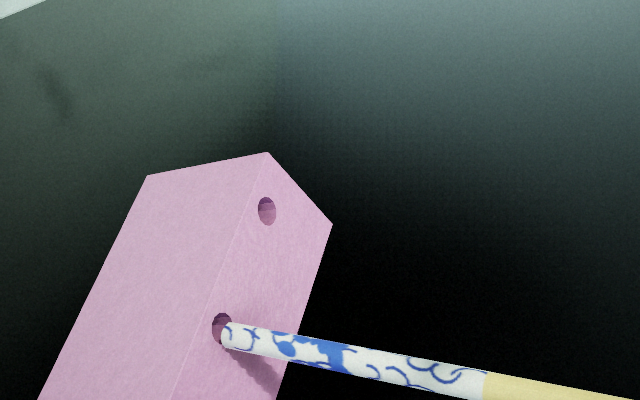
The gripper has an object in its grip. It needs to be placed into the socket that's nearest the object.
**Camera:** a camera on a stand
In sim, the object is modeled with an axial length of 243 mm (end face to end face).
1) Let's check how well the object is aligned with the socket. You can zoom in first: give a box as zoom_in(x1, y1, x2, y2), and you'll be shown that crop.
zoom_in(190, 270, 320, 400)
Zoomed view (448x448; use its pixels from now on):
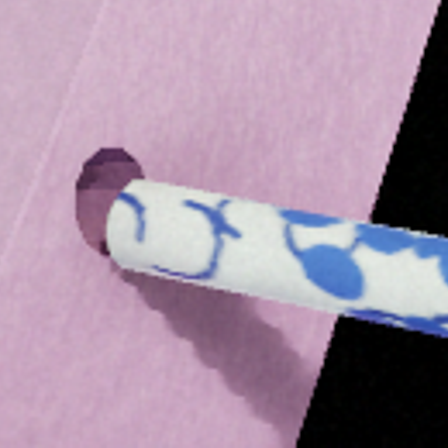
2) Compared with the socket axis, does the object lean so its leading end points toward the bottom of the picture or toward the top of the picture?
up
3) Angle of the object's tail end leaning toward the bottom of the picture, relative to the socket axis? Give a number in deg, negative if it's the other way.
11
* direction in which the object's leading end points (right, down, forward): [-0.86, -0.08, 0.50]
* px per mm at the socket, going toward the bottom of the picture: 12.6
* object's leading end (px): (126, 222)
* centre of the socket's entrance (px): (112, 201)
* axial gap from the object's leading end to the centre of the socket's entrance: 1 mm
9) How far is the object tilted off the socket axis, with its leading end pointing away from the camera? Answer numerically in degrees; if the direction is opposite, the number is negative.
-7
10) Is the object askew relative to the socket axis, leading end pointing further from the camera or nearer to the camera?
nearer
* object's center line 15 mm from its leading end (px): (282, 253)
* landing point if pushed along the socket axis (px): (119, 222)
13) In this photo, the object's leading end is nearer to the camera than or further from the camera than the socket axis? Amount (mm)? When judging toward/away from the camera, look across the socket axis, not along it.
1 mm further
